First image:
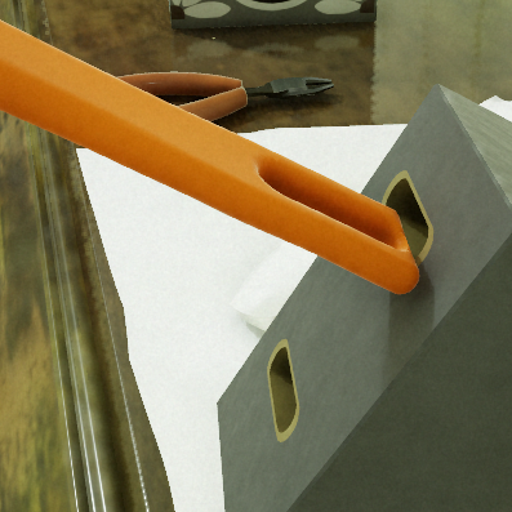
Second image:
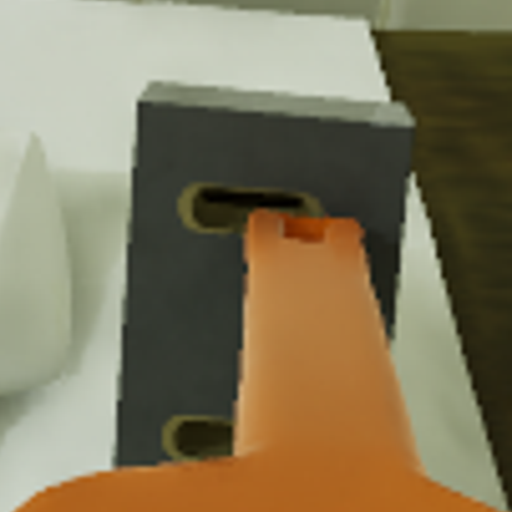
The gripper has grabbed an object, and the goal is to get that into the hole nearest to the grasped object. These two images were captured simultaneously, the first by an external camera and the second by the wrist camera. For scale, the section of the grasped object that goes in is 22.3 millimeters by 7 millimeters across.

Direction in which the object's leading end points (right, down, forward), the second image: [-0.03, -0.24, 0.97]
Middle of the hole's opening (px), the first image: (405, 219)
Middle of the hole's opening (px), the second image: (250, 212)

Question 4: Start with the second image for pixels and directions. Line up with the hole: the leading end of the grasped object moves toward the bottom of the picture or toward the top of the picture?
Up
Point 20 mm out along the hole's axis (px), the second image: (248, 231)
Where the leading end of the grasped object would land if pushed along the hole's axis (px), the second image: (304, 227)

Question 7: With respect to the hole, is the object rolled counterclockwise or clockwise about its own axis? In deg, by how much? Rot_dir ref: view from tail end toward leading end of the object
Clockwise, 1°
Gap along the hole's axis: 2 mm
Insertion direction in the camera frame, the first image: [0.88, 0.35, 0.32]
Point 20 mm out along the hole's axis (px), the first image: (315, 178)
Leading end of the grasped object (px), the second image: (304, 229)
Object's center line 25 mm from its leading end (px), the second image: (306, 252)
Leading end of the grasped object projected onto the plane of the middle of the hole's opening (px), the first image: (412, 259)

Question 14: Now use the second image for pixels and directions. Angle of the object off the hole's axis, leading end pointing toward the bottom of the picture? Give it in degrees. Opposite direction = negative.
1
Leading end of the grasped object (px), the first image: (404, 256)
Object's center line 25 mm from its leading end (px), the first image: (285, 202)

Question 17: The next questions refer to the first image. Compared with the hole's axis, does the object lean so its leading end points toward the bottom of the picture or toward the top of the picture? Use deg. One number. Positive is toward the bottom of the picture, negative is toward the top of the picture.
1

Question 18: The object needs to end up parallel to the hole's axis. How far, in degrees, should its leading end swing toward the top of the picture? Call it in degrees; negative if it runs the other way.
1
